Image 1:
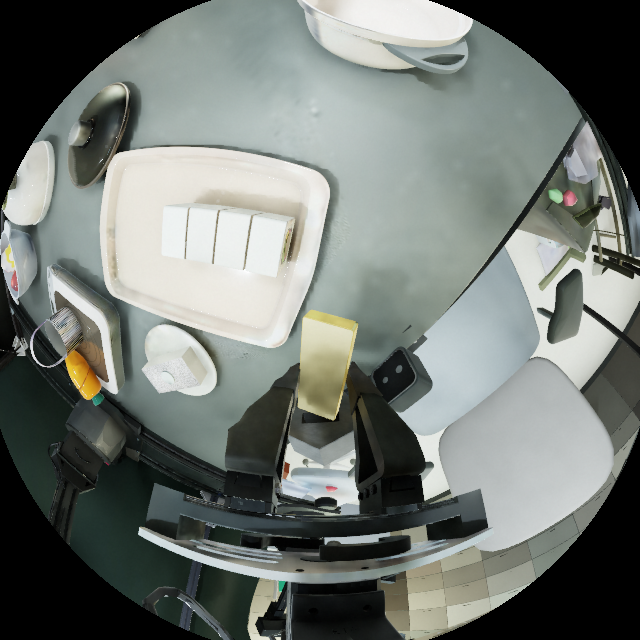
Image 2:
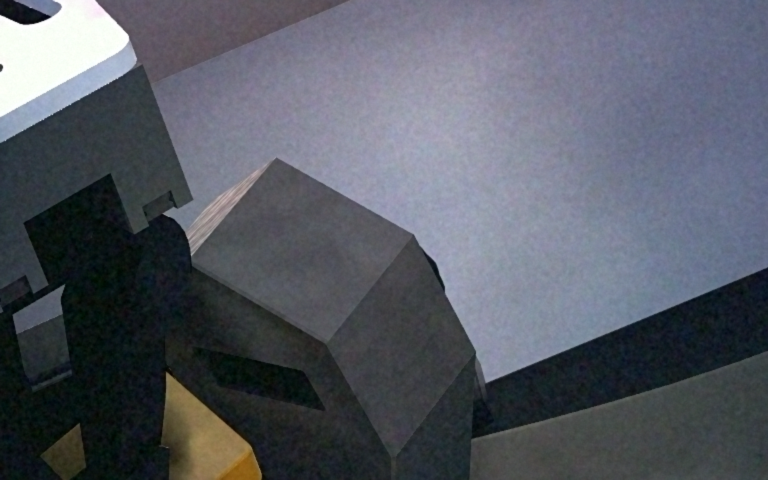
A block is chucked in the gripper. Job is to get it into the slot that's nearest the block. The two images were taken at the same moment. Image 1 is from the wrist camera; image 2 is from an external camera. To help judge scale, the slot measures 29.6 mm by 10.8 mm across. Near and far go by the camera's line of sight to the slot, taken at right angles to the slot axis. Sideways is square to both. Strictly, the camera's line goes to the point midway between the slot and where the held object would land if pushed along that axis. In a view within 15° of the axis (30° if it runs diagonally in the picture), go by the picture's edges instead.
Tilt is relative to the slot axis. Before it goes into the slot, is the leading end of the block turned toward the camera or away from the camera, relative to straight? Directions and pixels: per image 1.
away

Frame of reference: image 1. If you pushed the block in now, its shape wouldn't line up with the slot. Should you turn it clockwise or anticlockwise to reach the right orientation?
Turn it anticlockwise.

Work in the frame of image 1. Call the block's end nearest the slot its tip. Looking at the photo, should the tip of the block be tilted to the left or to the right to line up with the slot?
To the right.

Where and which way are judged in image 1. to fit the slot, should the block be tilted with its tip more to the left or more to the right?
right

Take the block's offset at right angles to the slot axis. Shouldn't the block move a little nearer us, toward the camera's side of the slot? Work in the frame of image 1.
No

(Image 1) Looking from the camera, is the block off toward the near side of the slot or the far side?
Near side
